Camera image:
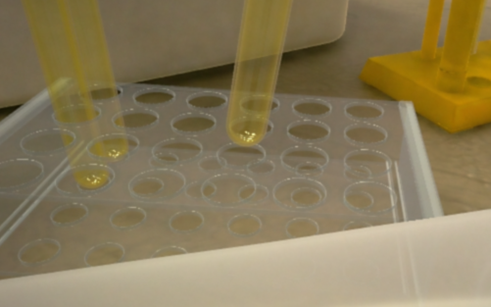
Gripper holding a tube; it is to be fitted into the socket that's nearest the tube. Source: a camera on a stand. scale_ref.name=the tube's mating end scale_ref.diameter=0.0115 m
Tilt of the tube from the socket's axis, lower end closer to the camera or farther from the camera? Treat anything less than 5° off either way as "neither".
neither
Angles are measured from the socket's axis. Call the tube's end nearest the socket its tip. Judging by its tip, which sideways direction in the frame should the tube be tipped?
Right
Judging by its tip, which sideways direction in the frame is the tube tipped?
Left
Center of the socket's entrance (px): (241, 153)
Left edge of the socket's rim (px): (217, 154)
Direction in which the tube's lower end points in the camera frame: [-0.25, 0.85, 0.46]
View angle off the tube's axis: 65°
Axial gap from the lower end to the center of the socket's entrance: 3.0 mm
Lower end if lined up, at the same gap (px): (240, 144)
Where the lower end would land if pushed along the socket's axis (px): (243, 153)
